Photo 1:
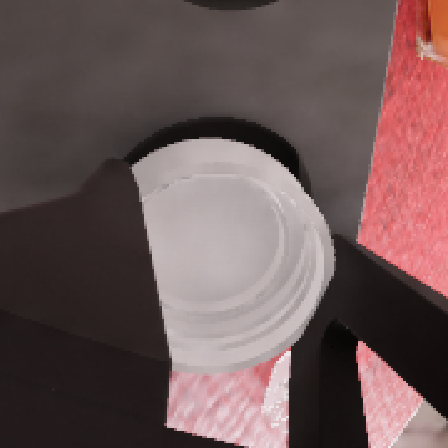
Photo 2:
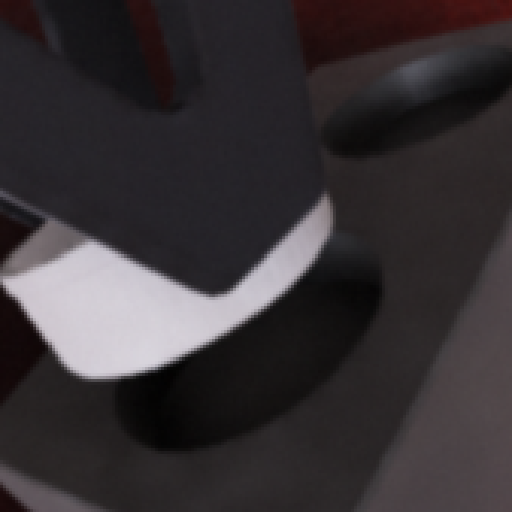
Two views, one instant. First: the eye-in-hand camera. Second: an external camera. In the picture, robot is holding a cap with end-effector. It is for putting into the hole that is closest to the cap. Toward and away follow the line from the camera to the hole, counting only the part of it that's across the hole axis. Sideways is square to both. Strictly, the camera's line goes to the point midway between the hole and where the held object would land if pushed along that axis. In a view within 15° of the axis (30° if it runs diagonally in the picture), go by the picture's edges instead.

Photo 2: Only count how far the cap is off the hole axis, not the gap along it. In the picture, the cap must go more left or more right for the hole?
More right
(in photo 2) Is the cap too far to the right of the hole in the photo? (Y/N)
N
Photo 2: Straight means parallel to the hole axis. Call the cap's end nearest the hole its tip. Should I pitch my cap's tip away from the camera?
Yes.
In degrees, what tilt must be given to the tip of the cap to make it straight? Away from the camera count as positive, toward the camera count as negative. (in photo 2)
+7.9°
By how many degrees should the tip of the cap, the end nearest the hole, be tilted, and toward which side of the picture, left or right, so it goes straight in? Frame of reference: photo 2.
4.3° to the right
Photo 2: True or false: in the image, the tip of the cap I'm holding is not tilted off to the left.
False
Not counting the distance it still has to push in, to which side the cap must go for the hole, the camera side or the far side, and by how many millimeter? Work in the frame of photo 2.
To the camera side, 1 mm.
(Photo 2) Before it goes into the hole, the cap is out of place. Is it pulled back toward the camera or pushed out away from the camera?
Pushed out
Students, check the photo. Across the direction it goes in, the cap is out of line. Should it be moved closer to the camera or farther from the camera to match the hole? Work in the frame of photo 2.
Closer
